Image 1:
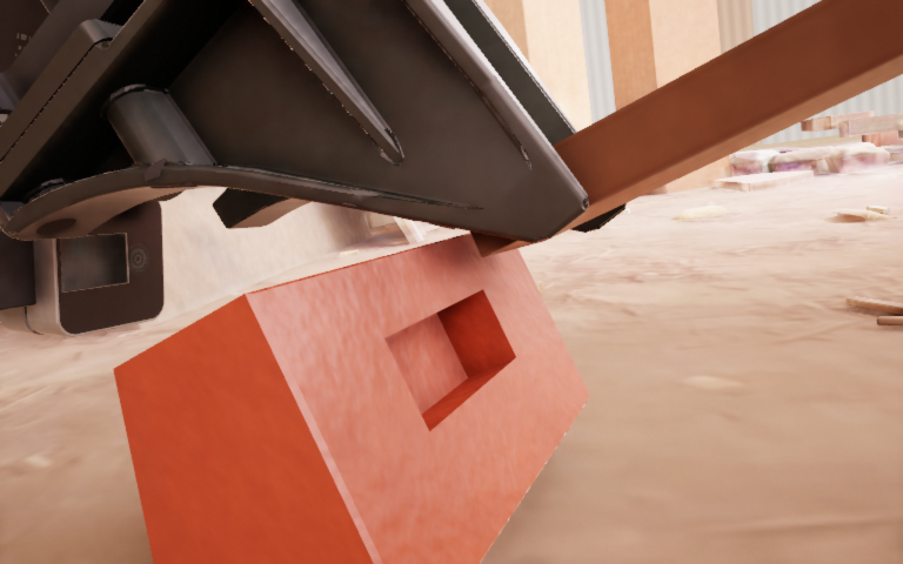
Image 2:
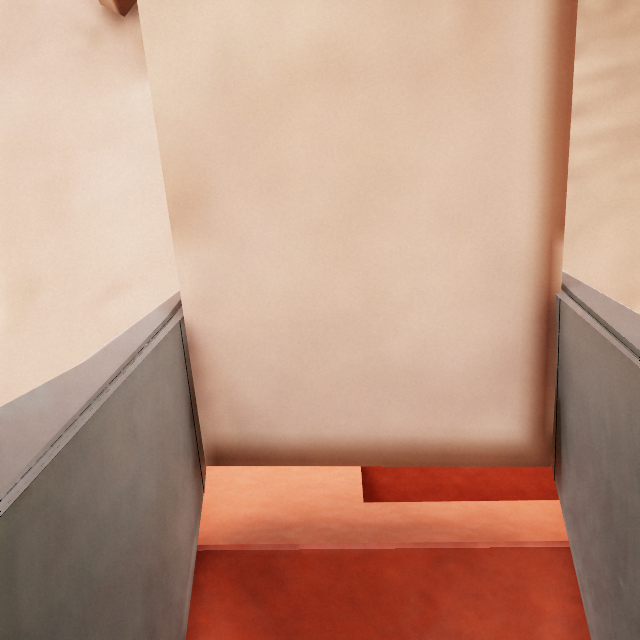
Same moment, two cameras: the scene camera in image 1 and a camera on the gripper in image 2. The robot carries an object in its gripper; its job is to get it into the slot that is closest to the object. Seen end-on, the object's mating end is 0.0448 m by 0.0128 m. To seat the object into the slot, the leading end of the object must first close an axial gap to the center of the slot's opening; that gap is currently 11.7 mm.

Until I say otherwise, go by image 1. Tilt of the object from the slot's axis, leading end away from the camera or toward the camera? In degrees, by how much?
Toward, 1°

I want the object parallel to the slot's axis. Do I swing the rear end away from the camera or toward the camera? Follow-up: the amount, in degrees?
Toward, 1°

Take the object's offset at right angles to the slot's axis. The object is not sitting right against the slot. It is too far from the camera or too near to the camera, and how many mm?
Too far from the camera, by 23 mm.

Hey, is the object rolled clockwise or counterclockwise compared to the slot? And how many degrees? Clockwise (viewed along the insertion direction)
Clockwise, 2°

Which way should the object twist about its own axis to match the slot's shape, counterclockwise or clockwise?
Counterclockwise

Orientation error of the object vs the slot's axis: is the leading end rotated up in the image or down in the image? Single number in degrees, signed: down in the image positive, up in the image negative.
-1

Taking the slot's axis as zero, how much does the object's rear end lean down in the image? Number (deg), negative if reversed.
1
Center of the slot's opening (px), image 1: (460, 349)
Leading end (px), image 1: (502, 223)
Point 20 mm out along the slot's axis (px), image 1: (548, 309)
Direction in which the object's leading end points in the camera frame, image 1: [-0.83, 0.39, 0.39]
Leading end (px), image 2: (375, 454)
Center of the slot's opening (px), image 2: (511, 479)
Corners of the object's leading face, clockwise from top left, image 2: (226, 443), (527, 436), (551, 466), (206, 473)
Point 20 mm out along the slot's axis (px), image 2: (513, 360)
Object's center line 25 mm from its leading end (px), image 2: (367, 268)
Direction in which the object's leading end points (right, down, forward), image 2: [0.05, 0.99, 0.12]
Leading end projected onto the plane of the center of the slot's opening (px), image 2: (376, 536)
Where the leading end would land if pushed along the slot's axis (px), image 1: (459, 245)

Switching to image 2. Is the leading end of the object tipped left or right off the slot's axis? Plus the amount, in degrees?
Right, 1°

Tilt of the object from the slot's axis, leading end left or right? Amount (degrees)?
Right, 1°
